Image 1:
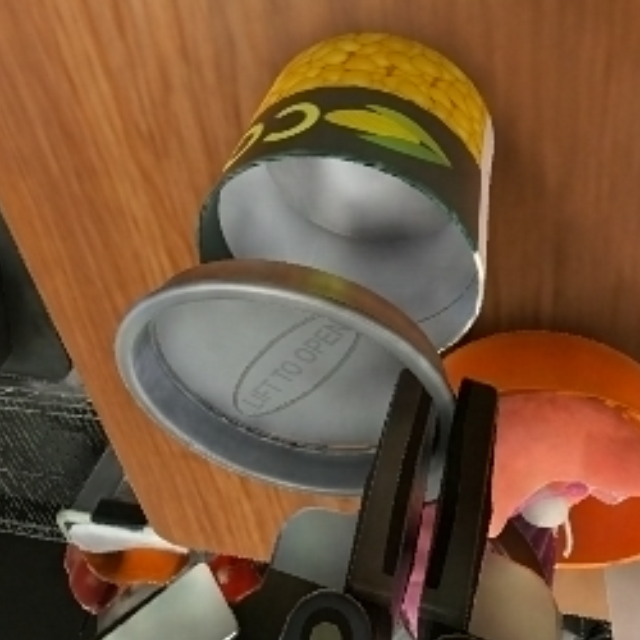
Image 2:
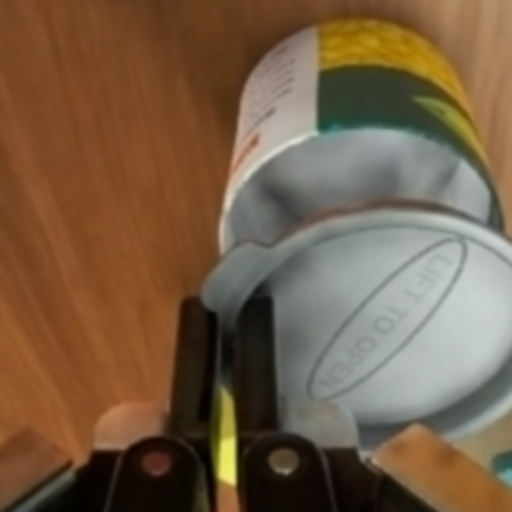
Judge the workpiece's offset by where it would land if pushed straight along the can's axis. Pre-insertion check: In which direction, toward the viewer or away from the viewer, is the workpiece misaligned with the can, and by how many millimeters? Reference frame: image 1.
Away from the viewer, 1 mm
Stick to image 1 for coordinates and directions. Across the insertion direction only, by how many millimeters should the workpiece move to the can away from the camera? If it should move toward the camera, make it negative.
-1 mm
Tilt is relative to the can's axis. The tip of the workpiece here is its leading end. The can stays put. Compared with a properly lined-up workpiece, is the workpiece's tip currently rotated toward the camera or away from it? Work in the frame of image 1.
The tip is rotated 6° toward the camera.
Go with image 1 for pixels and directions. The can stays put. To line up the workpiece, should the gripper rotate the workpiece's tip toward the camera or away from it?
Rotate the tip 6° away from the camera.
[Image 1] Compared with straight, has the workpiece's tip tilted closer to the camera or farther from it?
Closer to the camera.
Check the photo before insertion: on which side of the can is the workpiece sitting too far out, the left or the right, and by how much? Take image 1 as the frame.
The left, 2 mm
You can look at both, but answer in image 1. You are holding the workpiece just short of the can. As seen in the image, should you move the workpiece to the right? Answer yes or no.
Yes
